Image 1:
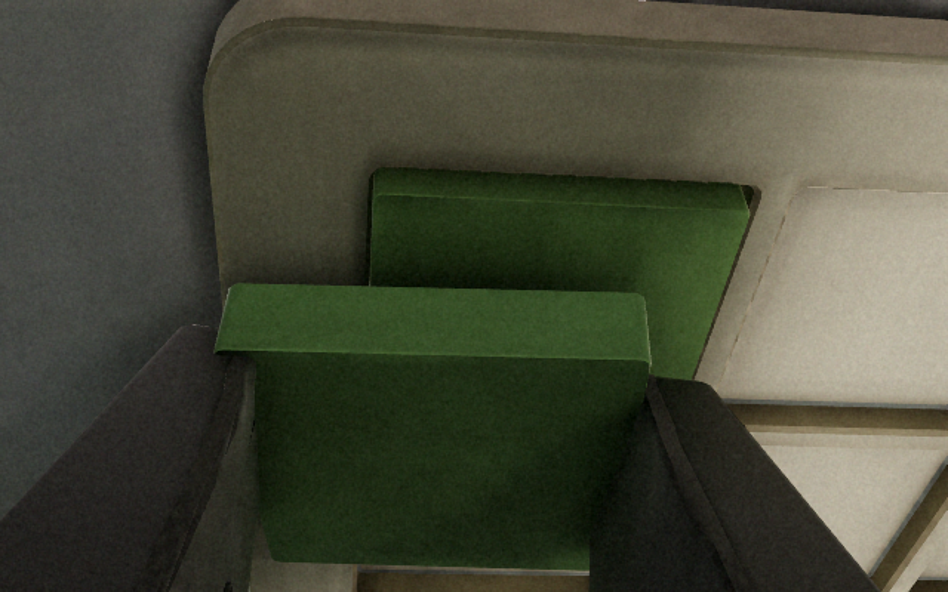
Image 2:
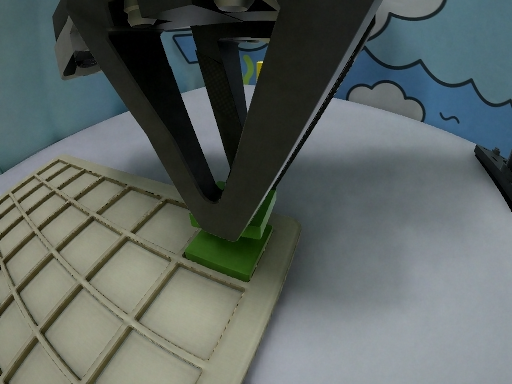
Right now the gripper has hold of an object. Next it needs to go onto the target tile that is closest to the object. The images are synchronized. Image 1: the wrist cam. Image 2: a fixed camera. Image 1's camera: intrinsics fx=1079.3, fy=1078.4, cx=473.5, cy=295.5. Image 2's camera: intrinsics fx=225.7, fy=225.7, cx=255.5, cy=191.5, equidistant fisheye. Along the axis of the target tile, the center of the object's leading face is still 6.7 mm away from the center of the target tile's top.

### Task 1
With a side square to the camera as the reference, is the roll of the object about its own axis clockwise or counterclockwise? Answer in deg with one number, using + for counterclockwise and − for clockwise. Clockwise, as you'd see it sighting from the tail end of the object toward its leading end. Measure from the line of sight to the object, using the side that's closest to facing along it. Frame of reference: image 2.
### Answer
-22
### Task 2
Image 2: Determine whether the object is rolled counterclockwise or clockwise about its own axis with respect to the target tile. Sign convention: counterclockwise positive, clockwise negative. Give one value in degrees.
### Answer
5
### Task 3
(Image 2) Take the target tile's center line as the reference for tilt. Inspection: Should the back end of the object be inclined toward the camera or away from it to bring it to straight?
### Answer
The back end should be inclined 5° toward the camera.
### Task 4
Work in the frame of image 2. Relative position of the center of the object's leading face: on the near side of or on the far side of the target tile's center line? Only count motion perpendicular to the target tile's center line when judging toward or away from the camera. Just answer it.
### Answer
far side
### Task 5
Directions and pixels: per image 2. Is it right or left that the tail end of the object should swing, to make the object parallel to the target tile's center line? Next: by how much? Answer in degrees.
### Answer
2 deg right
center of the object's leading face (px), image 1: (440, 409)
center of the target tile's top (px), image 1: (539, 335)
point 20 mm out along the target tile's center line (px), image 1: (567, 578)
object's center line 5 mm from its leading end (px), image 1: (436, 471)
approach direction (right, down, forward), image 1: [-0.04, -0.70, 0.71]
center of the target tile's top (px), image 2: (230, 238)
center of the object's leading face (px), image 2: (236, 212)
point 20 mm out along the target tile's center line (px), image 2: (227, 193)
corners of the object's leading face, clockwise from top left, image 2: (219, 191), (276, 199), (260, 240), (190, 226)
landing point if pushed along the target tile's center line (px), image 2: (237, 225)
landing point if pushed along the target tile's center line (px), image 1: (438, 338)
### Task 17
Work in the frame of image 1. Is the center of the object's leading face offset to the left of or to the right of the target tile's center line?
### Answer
left
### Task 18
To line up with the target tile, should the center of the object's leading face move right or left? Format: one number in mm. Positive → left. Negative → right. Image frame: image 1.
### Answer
-7.4
